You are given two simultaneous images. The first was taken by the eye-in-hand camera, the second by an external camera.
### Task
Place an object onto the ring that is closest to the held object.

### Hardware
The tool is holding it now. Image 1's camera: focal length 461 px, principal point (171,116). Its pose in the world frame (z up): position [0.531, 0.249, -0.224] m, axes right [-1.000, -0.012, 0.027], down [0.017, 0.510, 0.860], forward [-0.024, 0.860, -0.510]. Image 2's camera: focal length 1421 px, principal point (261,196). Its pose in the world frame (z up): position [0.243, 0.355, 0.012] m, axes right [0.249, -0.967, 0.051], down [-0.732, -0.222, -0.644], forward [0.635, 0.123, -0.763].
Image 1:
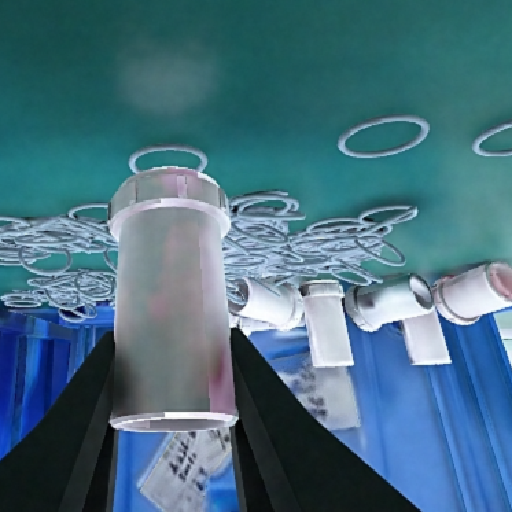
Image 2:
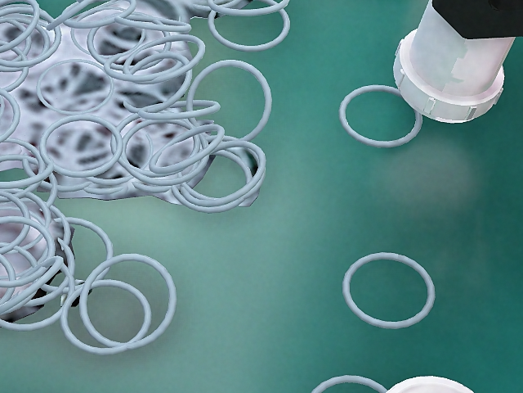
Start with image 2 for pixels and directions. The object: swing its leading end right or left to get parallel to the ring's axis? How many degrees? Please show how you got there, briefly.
Leading end at (441,88)
10 mm back along its center line: (452,63)
If it were straight, that would be at (446,62)
The difference has a component of 5.7 px right
At about 3.68 px/mm, that's 5.7 / 3.68 = 1.5 mm
Its tail end leans asin(1.5 / 10) = 9° that way, so its leading end points left
=> Right, 9°
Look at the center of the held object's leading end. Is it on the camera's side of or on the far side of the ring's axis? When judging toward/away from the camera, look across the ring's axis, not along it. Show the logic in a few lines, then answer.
Image 2: leading end at (441,88), ring at (380,113)
Image 1: leading end at (169,193), ring at (167,165)
Let g be the gap along the axis, d the offset away from image 2's camera, and s the offset to the right in image 2
s ≈ 15.4 mm
In image 2 it looks 9.7 mm out along the axis: 0.7 g + 0.72 d - 0.02 s = 9.7
In image 1 it looks 0.1 mm across the axis (right is positive): -1.0 d - 0.04 s = 0.1
Solving: g = 15.0 mm, d = -0.7 mm
=> Camera's side
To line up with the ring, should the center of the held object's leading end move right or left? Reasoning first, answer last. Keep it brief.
Leading end at (441,88), ring at (380,113)
Gap along the axis ≈ 15.1 mm
Pushed straight on, it lands at (433,125)
Its miss has a component of 53.8 px right
Scale that way ≈ 3.5 px/mm
Offset = 53.8 / 3.5 = 15.4 mm
=> Left
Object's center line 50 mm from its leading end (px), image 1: (174,422)
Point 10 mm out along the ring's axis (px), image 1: (168,196)
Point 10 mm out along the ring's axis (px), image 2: (384,89)
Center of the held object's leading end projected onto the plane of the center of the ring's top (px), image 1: (167,142)
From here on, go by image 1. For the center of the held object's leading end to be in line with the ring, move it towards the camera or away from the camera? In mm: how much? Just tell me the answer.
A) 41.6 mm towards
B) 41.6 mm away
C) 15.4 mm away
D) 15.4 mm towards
C
